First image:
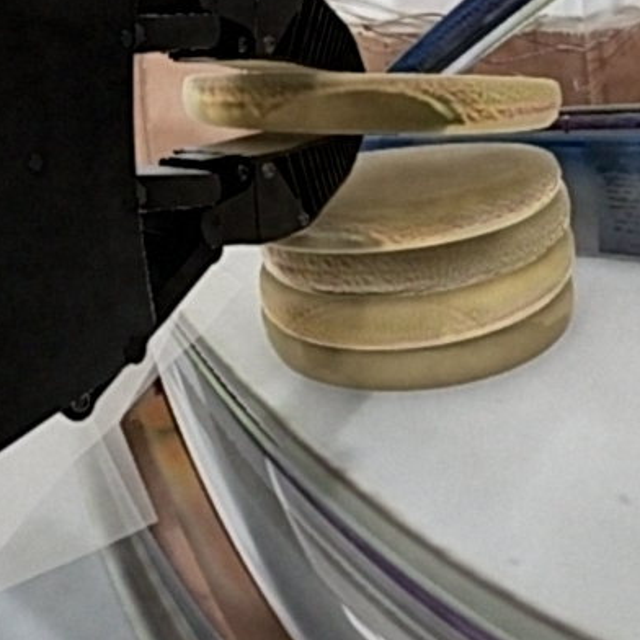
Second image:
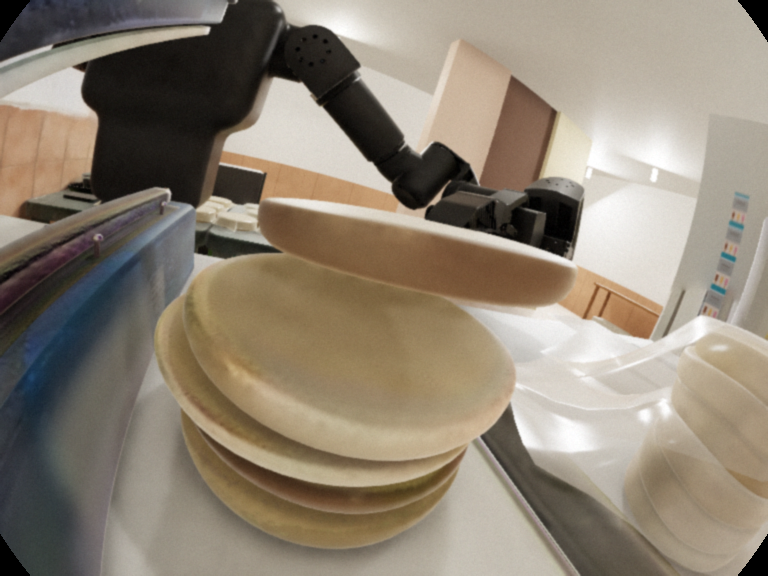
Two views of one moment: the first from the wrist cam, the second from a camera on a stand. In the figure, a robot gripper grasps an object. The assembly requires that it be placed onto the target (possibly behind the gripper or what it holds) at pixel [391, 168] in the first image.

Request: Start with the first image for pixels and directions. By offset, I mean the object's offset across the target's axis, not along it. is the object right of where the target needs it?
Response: no

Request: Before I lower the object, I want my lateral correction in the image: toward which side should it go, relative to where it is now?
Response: The right.

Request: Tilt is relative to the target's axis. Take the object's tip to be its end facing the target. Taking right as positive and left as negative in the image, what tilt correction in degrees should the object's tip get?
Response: 7°

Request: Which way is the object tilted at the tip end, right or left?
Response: Left

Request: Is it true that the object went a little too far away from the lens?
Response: No

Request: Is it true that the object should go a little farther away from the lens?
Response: Yes
